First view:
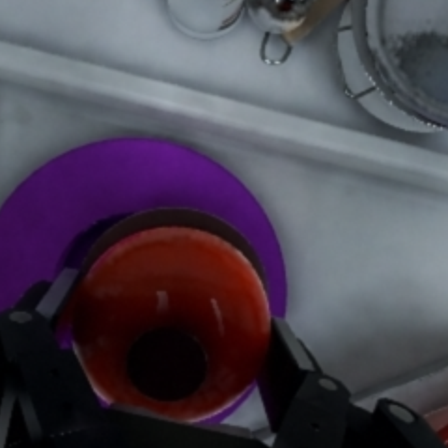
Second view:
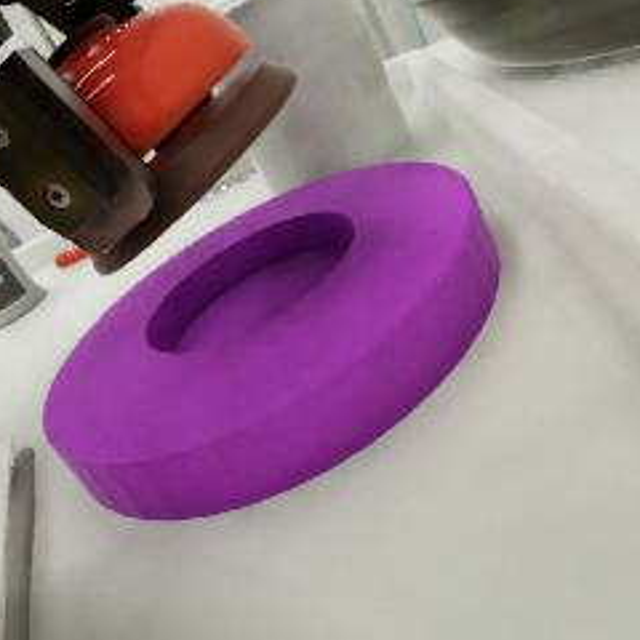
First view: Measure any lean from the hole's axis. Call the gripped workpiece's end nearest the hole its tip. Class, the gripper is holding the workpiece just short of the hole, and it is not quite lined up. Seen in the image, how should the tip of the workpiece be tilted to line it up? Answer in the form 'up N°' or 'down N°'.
down 15.9°
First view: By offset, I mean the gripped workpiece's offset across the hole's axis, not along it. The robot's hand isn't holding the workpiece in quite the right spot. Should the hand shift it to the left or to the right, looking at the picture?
It should shift it to the left.
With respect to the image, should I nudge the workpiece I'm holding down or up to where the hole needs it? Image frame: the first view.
down
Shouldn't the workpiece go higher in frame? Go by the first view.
No
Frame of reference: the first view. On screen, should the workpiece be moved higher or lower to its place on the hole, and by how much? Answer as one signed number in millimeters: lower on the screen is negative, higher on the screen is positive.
-4.8 mm
